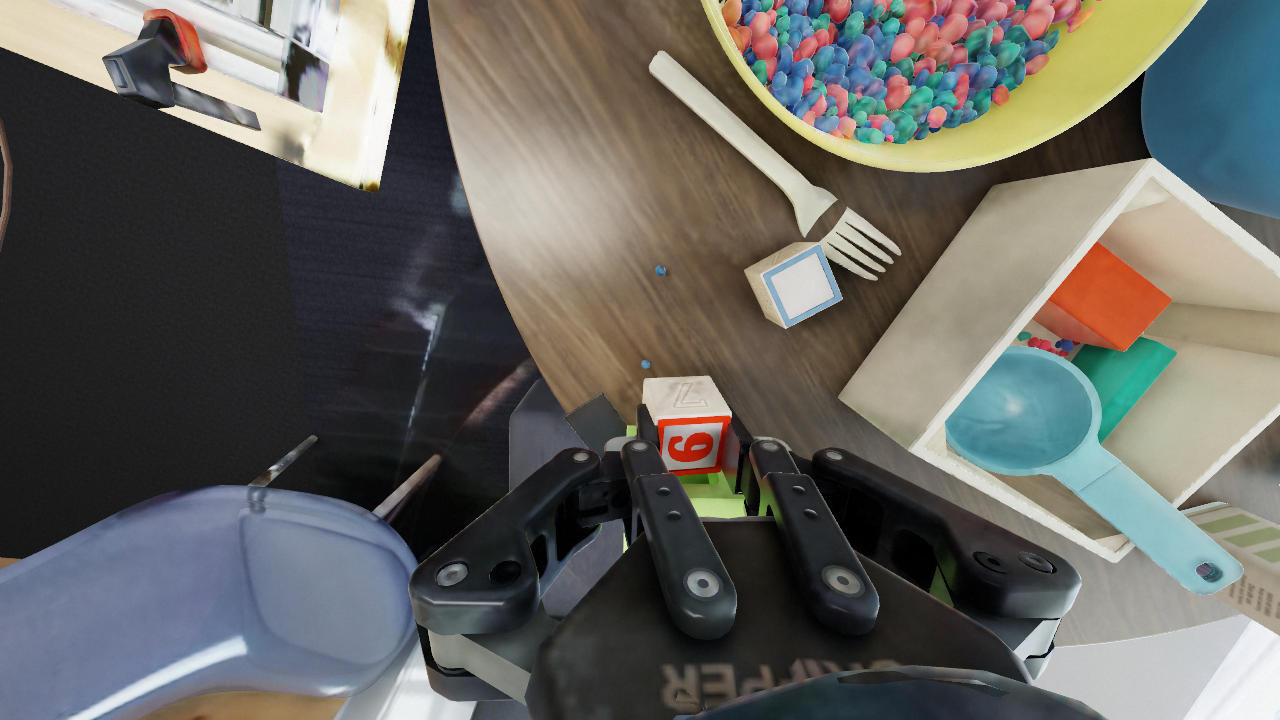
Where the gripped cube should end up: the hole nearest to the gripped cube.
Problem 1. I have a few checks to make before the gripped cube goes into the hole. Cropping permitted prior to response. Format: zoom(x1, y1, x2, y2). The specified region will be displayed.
zoom(650, 380, 790, 520)
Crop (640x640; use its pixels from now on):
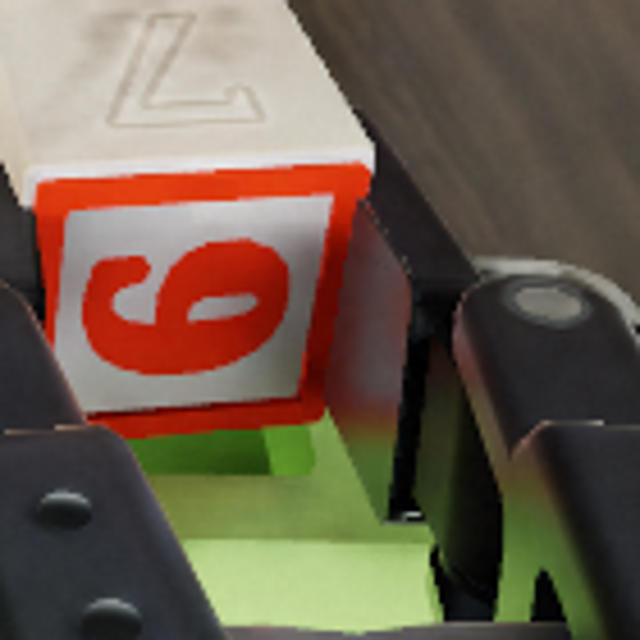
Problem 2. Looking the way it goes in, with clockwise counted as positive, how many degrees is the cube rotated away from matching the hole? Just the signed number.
-8
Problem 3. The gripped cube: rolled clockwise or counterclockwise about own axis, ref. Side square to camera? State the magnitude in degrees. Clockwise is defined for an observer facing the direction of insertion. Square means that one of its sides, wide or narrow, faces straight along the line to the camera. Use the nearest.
Counterclockwise, 18°
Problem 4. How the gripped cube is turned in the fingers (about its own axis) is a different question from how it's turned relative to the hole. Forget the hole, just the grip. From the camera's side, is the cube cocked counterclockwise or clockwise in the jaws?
counterclockwise
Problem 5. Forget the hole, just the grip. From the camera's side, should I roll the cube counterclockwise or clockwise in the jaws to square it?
clockwise
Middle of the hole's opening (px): (129, 352)
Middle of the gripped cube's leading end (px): (131, 329)
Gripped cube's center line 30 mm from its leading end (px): (159, 69)
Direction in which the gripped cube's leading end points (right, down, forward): [-0.04, 0.89, 0.46]
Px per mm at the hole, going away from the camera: 7.0
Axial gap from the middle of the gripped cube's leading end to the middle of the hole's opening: 0.002 m
